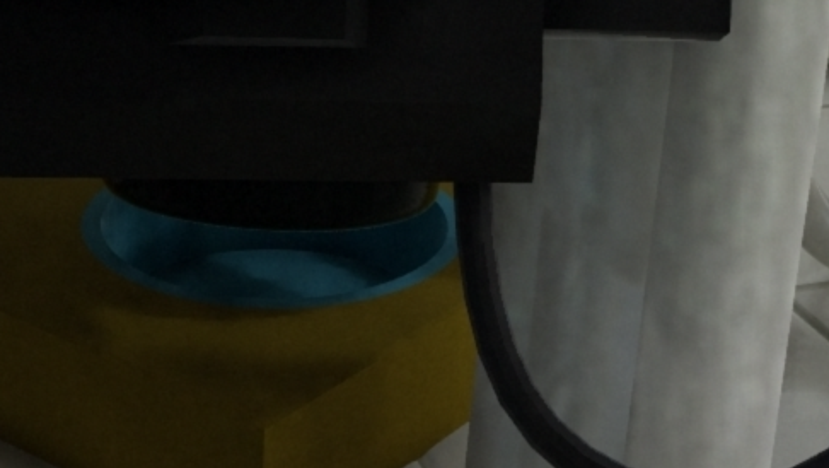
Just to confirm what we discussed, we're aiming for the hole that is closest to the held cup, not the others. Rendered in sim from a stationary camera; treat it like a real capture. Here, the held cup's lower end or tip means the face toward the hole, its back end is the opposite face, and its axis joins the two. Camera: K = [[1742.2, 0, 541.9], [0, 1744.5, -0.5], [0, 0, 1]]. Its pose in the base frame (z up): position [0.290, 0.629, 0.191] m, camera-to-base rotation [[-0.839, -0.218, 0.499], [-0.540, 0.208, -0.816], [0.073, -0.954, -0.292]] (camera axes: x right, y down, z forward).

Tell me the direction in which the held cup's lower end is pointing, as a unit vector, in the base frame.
[-0.09, 0.17, -0.98]
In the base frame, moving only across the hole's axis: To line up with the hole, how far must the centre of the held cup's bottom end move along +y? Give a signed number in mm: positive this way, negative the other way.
-11.2
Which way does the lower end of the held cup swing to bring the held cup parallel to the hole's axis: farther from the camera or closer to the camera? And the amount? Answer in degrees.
farther, 11.1°
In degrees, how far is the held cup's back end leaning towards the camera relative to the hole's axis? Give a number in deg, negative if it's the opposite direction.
-11.1
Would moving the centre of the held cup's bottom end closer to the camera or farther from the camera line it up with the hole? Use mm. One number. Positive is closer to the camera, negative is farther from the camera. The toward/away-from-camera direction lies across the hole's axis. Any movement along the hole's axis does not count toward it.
-13.4
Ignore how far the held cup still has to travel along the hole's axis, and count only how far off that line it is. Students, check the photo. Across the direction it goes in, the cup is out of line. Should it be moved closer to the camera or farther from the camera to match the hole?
Farther
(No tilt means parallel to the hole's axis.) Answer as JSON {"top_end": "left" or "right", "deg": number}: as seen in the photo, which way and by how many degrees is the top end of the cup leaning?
{"top_end": "right", "deg": 2.4}
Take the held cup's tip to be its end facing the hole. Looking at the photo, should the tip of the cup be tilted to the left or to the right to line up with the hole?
To the right.
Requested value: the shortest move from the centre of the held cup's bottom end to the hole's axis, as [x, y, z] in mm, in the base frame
[7.6, -11.2, 0.0]
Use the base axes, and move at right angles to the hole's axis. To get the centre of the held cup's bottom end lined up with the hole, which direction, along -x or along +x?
+x
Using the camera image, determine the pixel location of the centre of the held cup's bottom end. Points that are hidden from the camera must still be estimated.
[270, 195]
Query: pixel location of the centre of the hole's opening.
[276, 219]
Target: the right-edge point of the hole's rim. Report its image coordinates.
[447, 221]
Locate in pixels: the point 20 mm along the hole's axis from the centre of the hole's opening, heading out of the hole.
[279, 135]
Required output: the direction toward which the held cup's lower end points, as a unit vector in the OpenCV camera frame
[-0.09, 0.99, 0.10]
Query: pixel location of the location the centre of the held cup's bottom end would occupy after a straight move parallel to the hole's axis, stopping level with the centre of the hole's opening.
[269, 245]
